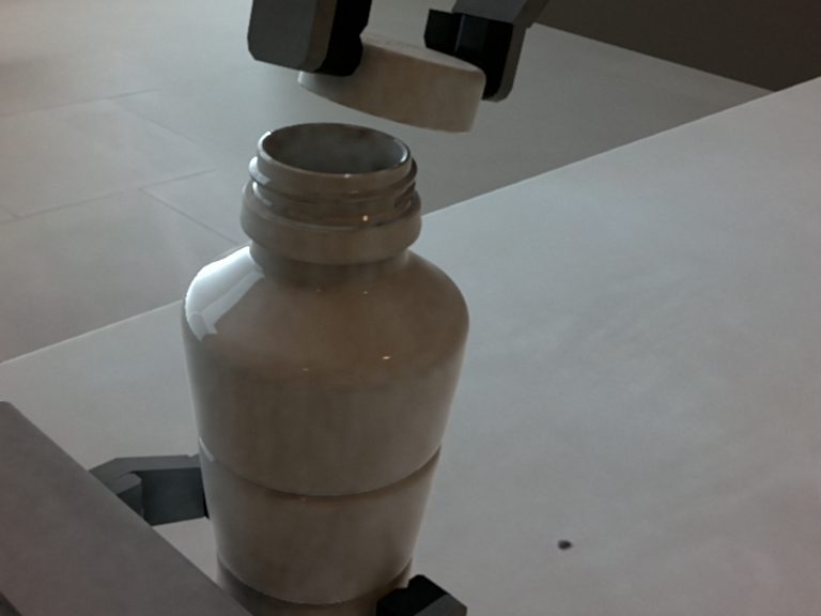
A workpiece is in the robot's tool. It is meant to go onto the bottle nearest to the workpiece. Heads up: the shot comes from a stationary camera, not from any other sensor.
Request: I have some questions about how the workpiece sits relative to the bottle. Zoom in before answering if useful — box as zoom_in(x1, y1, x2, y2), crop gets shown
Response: zoom_in(180, 0, 570, 390)
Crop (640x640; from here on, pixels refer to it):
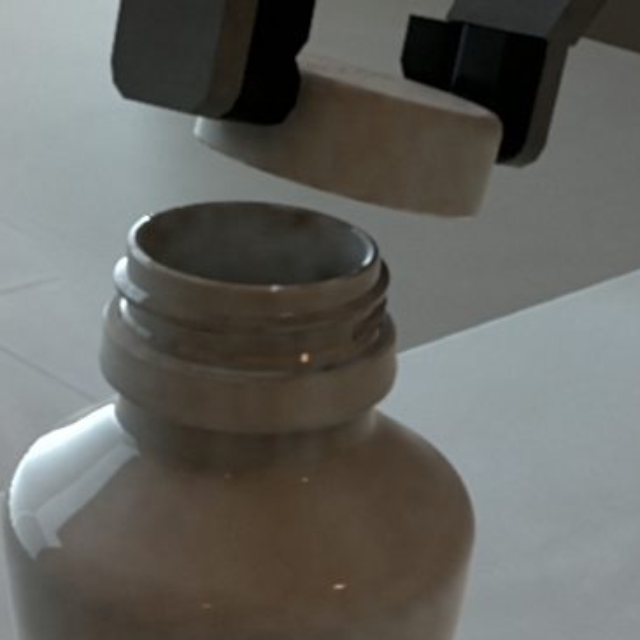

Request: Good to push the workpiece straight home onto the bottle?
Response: No. Tilt the workpiece's tail end 12° left and 10° towards the camera, pivoting on its bottom. Move the workpiece 10.3 mm left and 4.2 mm towards the camera. Then guide it straight on.
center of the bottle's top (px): [254, 241]
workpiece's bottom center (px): [337, 174]
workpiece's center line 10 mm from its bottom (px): [358, 99]
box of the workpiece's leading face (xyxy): [194, 130, 479, 220]
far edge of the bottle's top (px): [259, 199]
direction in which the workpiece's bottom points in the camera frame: [-0.27, 0.91, 0.30]
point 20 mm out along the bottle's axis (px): [261, 89]
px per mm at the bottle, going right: 7.7
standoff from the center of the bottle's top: 8.4 mm
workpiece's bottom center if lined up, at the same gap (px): [257, 179]
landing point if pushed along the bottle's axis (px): [333, 235]
